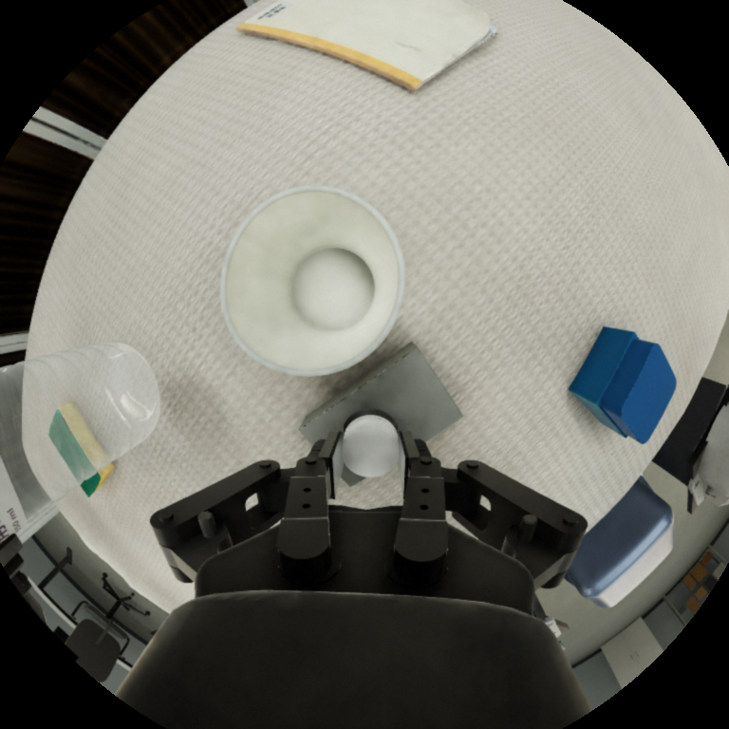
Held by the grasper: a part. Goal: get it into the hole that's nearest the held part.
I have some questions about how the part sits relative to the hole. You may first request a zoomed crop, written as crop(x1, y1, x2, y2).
crop(310, 360, 420, 470)
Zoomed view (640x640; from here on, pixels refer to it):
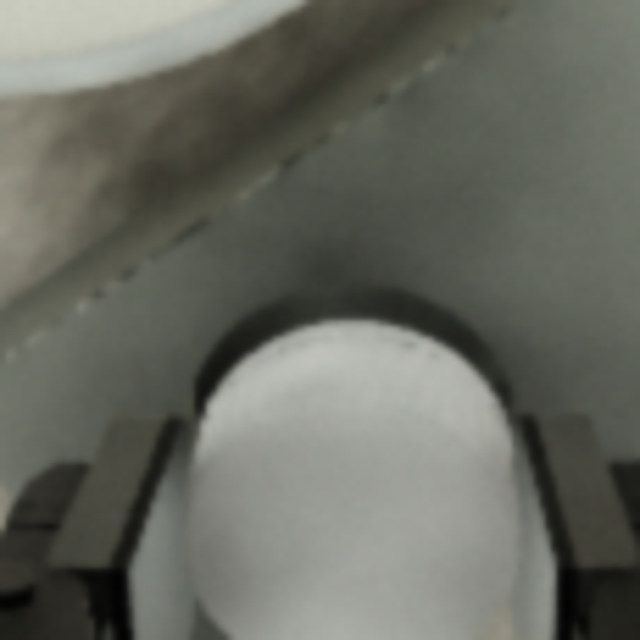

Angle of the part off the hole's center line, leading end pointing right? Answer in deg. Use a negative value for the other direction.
1.3

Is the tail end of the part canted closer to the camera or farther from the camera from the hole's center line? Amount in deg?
1.5° closer

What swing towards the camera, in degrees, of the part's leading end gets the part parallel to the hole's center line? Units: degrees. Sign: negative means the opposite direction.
1.5

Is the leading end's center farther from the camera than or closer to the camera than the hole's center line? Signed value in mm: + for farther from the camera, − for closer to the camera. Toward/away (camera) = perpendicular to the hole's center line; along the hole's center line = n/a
-0.1
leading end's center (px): (354, 466)
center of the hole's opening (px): (351, 436)
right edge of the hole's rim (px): (518, 434)
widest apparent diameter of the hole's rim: 332 px
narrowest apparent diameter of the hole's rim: 292 px
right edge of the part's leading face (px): (513, 465)
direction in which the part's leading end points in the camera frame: [0.04, -0.19, 0.98]
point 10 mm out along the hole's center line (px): (351, 480)
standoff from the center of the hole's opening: 7.0 mm
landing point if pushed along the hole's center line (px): (354, 435)
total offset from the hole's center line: 0.3 mm
